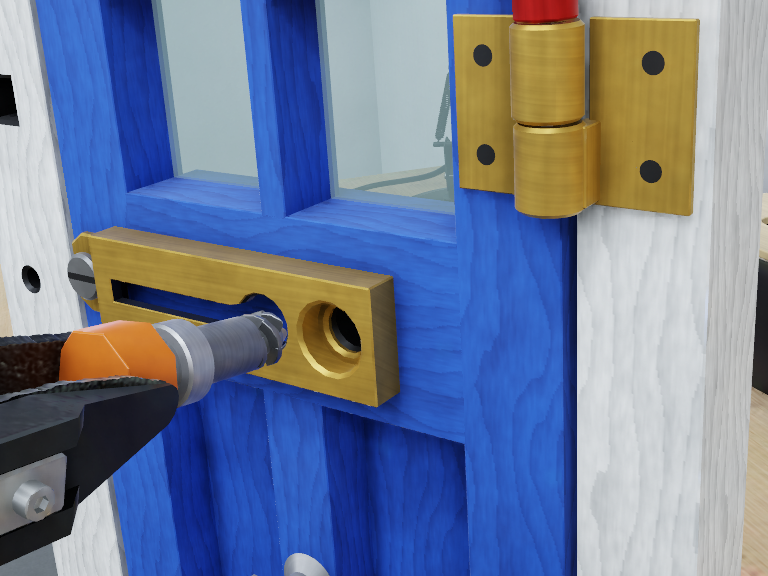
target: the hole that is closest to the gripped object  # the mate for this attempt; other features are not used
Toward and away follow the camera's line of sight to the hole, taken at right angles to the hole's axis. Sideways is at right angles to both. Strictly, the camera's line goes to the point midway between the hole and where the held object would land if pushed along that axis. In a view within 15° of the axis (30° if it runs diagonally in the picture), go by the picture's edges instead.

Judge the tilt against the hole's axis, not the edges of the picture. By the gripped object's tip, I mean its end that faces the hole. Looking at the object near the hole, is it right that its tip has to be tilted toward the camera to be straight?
Yes

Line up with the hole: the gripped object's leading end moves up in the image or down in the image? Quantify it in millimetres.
6.3 mm down

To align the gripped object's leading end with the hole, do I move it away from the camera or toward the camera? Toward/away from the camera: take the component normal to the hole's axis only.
away

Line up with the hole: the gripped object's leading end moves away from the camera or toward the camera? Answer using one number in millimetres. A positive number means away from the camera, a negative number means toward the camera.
+6.5

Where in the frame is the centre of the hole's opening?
(329, 339)

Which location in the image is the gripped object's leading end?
(283, 332)

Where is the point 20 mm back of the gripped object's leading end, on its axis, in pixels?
(222, 349)

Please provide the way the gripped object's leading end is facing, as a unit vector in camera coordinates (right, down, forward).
[0.56, -0.14, 0.82]

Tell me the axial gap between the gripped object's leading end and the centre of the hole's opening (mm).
18.2

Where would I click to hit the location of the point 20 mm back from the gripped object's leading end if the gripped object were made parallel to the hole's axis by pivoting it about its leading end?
(221, 365)

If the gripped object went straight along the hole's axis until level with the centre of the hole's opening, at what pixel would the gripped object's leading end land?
(334, 306)

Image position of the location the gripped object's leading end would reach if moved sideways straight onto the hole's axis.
(279, 367)
